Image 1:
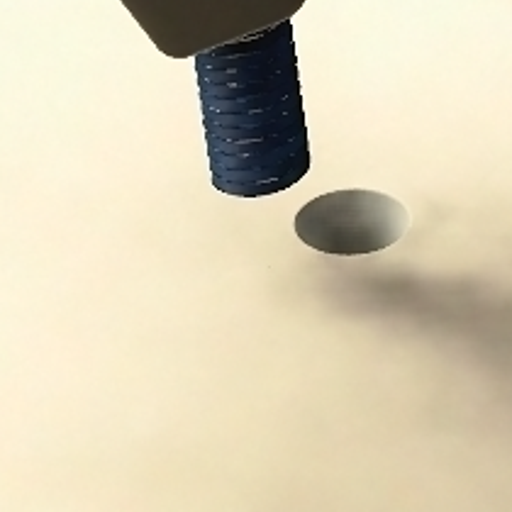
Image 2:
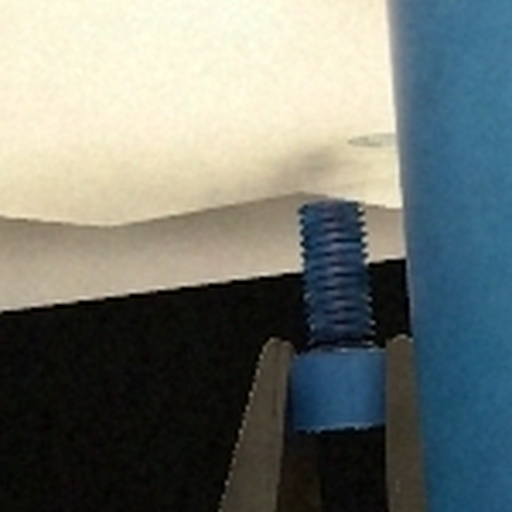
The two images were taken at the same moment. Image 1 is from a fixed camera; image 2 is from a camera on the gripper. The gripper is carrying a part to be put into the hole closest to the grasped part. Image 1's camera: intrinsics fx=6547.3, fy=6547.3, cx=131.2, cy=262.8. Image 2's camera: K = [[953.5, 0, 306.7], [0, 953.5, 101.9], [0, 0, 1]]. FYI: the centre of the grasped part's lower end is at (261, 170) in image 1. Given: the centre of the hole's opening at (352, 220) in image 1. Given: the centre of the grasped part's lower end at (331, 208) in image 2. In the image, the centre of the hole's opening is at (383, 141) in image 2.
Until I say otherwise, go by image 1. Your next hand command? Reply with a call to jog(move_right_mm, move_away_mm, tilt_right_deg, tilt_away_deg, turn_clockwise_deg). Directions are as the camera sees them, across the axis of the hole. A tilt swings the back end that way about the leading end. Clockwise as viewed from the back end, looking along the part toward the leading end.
jog(7.0, 5.1, 3, -2, 0)
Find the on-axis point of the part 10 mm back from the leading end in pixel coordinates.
(245, 63)
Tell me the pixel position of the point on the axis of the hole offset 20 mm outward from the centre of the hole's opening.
(338, 11)
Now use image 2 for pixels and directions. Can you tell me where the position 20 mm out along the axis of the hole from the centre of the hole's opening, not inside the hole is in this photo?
(395, 300)
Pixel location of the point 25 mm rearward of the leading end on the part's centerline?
(348, 426)
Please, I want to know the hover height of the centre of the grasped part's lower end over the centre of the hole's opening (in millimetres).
8.9 mm
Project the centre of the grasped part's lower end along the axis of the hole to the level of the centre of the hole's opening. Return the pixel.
(326, 136)
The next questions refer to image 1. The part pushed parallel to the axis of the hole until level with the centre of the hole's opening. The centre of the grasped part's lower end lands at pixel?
(268, 262)
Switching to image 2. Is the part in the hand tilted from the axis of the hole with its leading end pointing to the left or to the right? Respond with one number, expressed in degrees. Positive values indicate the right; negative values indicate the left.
-1
